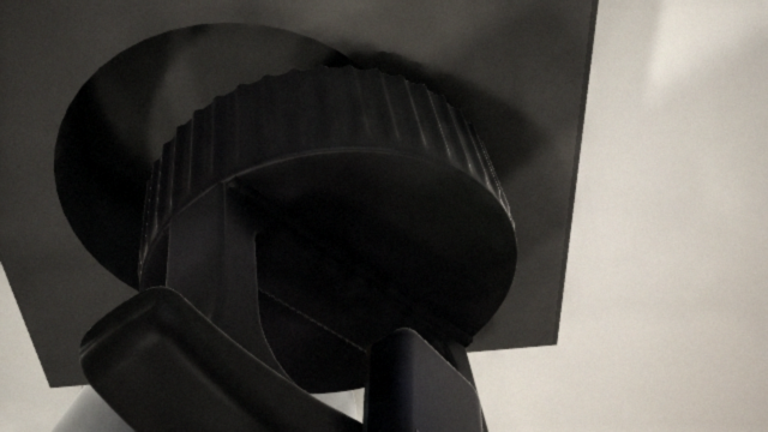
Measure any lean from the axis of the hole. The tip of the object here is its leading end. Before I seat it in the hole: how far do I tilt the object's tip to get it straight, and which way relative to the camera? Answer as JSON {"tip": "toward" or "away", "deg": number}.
{"tip": "away", "deg": 8}
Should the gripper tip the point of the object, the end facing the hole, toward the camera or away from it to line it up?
Away from it
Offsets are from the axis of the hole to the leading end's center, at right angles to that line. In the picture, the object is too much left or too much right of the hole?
Too much right
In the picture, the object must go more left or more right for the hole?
More left
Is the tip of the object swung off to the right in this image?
No.
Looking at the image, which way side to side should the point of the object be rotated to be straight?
Right
